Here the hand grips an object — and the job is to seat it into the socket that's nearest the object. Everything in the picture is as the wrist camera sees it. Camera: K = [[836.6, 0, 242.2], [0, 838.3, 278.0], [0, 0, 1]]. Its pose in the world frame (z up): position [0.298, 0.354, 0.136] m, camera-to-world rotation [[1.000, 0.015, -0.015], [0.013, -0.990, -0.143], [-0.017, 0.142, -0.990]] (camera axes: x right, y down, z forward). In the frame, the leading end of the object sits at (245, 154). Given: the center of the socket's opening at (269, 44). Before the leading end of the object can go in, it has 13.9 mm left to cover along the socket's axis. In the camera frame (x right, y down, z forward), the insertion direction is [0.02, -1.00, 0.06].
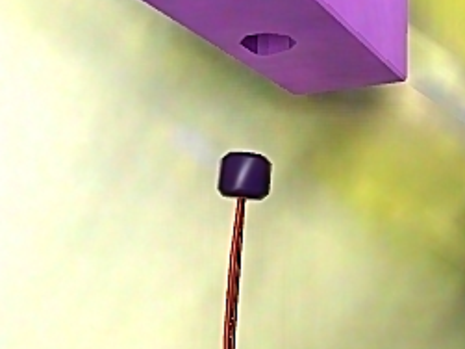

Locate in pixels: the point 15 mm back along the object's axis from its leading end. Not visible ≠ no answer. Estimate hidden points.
(236, 278)
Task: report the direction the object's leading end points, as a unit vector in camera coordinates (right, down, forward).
[0.07, -1.00, 0.00]
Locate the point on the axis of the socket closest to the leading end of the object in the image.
(267, 156)
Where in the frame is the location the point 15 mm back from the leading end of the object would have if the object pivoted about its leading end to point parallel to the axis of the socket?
(243, 278)
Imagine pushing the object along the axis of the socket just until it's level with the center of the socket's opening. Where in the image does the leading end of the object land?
(247, 41)
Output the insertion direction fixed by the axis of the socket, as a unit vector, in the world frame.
[0.00, 0.98, -0.20]
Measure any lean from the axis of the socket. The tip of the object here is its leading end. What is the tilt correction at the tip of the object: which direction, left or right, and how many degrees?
Left, 3°
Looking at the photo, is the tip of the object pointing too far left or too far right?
It's pointing too far right.
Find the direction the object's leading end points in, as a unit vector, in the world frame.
[0.06, 0.99, -0.14]
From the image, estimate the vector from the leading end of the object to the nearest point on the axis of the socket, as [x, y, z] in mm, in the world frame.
[2.7, -0.2, -0.8]
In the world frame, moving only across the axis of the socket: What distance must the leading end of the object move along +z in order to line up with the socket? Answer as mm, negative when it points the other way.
-0.8
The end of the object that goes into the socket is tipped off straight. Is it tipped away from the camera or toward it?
toward
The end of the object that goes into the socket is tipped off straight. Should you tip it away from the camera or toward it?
away
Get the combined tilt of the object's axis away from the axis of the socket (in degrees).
5°
